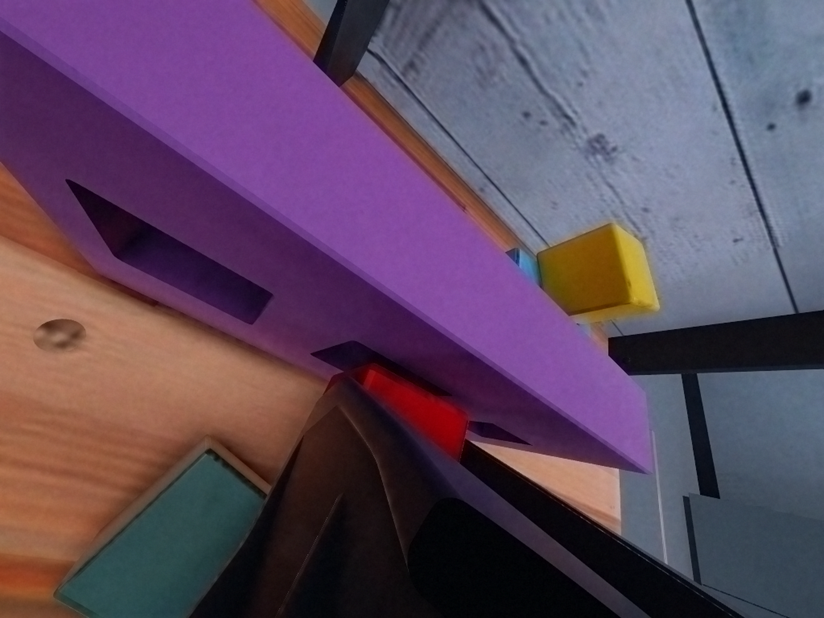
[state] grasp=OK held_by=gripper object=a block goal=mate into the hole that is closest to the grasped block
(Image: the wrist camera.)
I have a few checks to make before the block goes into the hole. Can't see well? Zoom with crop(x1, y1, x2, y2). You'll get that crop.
crop(220, 160, 590, 530)
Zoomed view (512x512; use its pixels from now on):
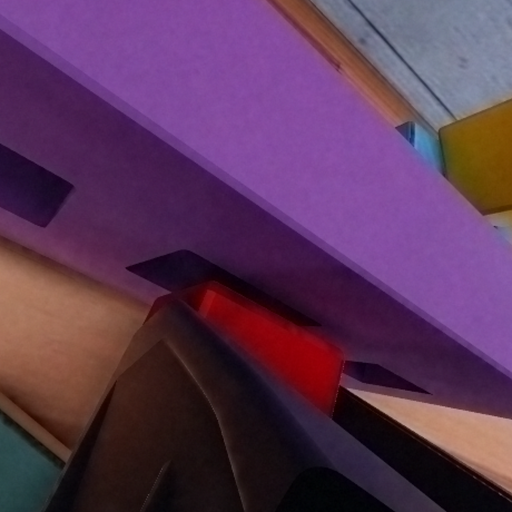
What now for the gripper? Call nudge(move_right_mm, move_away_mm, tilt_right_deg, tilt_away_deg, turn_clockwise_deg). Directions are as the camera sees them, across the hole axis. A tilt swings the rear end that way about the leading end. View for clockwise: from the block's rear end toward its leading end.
nudge(-6.8, 1.8, 1, 2, 6)
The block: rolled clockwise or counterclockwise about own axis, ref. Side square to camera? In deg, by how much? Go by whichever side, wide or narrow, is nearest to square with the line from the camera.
clockwise, 26°
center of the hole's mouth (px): (216, 295)
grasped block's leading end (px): (244, 320)
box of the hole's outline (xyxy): [123, 248, 325, 326]
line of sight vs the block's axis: 77°
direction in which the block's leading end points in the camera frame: [0.32, -0.81, 0.49]
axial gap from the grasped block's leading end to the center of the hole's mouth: 3 mm
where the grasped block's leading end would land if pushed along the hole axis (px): (249, 304)
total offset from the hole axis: 7 mm
